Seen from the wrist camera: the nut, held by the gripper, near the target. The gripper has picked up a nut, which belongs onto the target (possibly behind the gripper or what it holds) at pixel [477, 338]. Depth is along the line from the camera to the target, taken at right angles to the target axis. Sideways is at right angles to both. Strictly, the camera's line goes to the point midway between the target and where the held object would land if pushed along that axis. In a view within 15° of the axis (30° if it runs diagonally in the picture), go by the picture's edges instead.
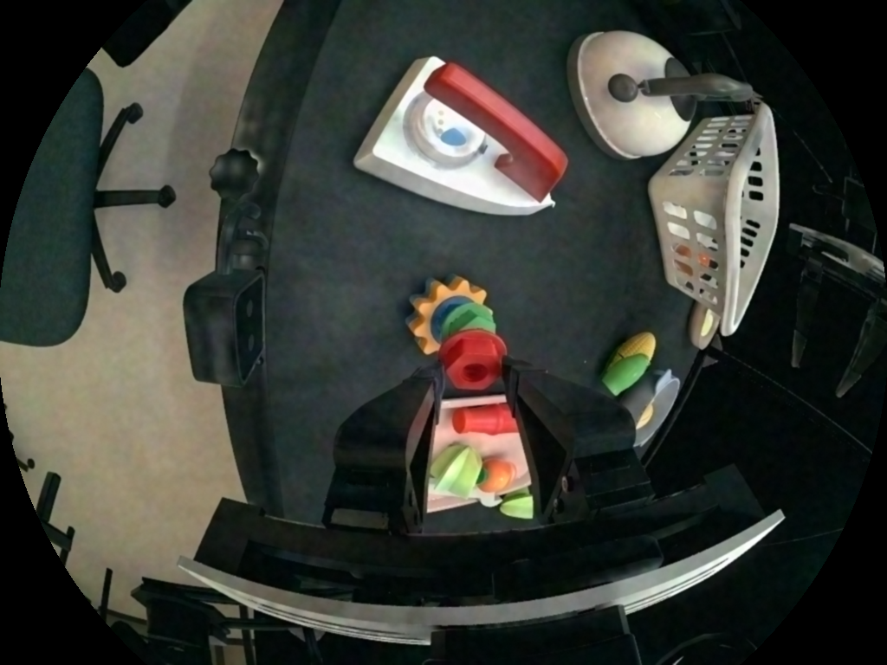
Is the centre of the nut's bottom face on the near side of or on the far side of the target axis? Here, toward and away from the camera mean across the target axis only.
Near side
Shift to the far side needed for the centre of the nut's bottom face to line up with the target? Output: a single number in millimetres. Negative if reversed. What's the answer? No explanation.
7.4
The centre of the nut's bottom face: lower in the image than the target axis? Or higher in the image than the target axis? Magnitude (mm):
Lower, 8.0 mm
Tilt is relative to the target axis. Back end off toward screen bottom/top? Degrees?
Toward screen bottom, 26°
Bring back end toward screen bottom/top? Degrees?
Toward screen top, 26°
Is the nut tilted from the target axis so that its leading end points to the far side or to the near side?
Far side
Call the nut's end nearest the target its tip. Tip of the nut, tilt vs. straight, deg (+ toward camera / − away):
-6°
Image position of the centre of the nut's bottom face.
[472, 354]
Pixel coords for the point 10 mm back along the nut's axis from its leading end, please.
[473, 369]
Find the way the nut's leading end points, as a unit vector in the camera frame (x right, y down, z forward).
[-0.01, -0.63, 0.78]
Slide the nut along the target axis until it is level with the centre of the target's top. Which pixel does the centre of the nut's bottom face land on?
[459, 342]
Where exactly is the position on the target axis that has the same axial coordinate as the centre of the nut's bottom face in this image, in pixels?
[490, 350]
